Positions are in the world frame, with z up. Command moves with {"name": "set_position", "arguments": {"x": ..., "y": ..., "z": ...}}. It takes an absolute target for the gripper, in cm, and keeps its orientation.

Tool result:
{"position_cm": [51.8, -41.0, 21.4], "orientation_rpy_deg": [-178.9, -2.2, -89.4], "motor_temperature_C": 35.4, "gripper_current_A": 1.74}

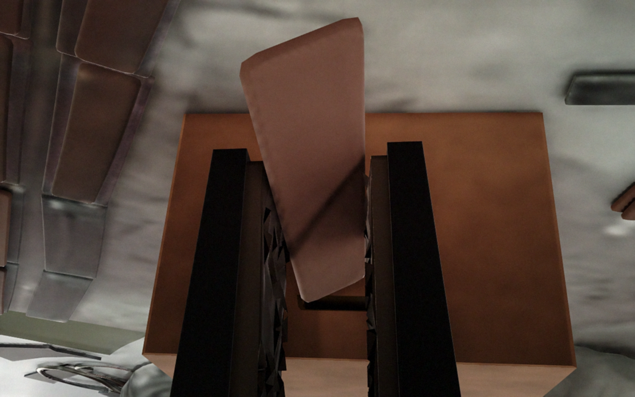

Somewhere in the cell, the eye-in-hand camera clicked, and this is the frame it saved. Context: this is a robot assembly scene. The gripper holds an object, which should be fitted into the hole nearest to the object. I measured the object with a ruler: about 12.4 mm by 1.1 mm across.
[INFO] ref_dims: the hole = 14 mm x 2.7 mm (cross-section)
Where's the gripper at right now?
[51.8, -41.0, 21.4]
